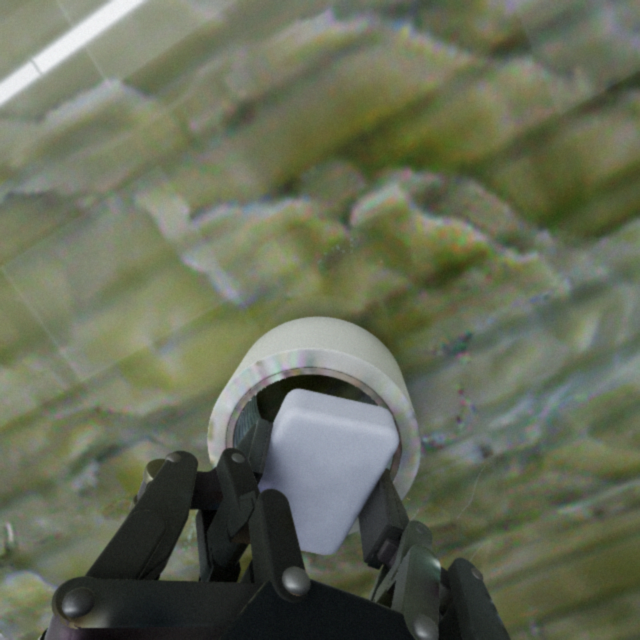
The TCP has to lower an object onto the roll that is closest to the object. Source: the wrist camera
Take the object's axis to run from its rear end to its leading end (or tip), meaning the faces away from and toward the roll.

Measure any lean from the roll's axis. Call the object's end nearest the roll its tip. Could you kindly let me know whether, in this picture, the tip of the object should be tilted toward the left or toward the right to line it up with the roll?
The tip should be tilted toward the right.

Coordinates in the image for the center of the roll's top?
(312, 450)

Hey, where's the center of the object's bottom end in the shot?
(313, 456)

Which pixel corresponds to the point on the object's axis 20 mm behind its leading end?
(313, 484)

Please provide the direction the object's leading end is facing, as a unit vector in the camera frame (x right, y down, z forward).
[0.00, -0.27, 0.96]

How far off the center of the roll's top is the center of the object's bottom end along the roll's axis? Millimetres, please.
4.8 mm

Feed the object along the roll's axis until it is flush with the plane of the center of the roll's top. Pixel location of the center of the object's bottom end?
(314, 451)
